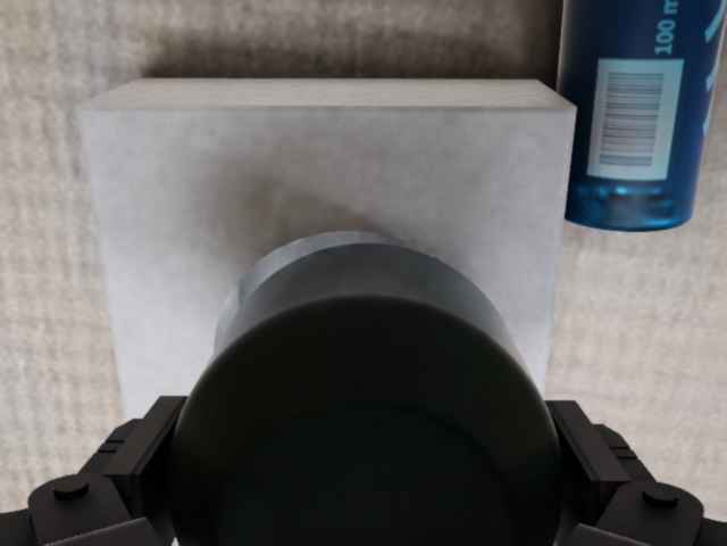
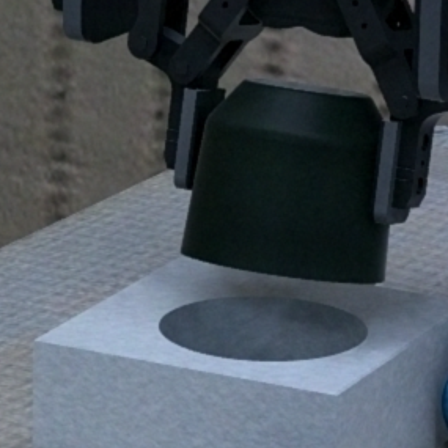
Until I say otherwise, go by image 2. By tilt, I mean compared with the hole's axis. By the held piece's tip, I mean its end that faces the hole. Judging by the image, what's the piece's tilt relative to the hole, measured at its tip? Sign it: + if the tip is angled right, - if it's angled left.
-6°
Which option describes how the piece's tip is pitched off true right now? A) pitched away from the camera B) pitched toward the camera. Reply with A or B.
B
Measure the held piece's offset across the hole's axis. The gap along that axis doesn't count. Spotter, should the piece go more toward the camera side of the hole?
Yes
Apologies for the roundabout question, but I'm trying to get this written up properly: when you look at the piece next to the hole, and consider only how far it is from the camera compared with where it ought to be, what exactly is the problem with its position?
It's too far from the camera
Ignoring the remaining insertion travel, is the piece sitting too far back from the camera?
Yes.
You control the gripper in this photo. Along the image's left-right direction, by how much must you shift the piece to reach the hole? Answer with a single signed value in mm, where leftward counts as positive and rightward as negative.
+6.3 mm
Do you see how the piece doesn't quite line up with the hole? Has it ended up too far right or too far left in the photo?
It's ended up too far right.
